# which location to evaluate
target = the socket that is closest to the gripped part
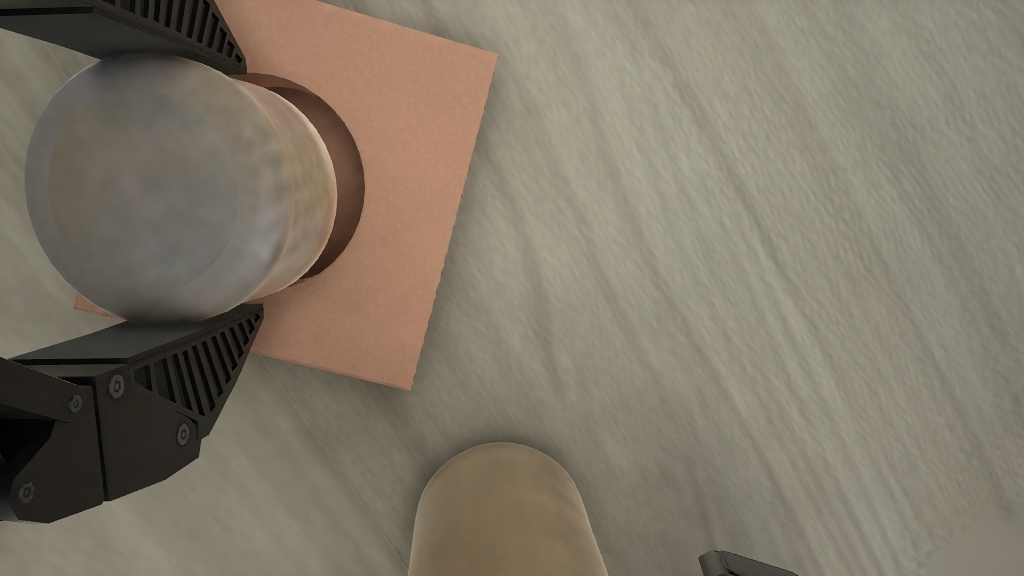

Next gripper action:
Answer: Swing the gripped part's tail end 9° to the near side, pivoting on its leading end. Move the gripped part 2.8 mm toward the top of the picture and 3.9 mm to the near side. Then slide it straight in.
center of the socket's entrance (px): (255, 184)
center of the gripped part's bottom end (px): (234, 192)
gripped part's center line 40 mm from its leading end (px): (151, 192)
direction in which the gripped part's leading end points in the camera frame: [0.10, -0.14, 0.99]
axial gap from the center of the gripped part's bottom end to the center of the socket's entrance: 7.6 mm
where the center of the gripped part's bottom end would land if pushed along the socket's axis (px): (242, 192)
